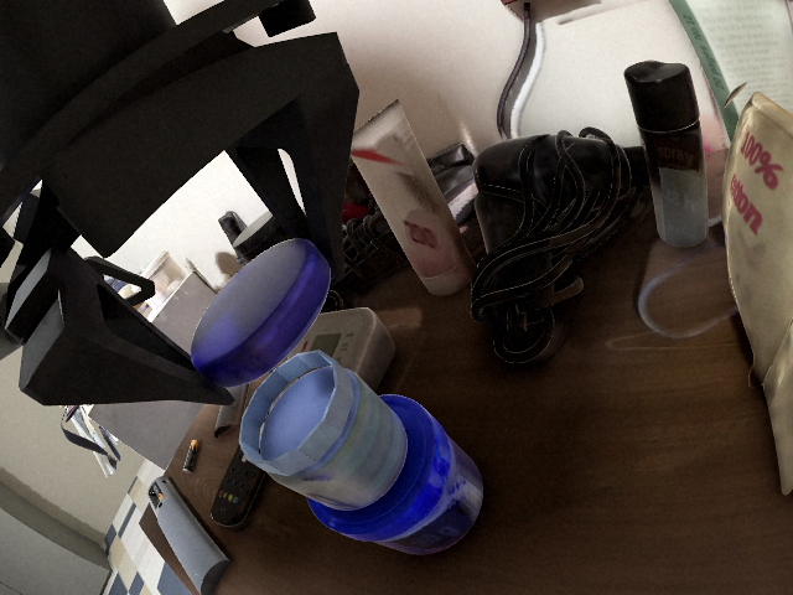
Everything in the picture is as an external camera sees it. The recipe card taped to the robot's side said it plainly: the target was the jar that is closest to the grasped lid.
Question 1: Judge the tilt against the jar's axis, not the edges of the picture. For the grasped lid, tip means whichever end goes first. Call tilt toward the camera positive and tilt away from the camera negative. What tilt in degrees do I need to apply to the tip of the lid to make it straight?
+4°
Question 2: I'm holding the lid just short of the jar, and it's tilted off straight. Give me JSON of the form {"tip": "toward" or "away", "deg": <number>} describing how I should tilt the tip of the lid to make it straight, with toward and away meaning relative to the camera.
{"tip": "toward", "deg": 4}
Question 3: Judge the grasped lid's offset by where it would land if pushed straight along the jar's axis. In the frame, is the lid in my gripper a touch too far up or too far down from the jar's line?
up
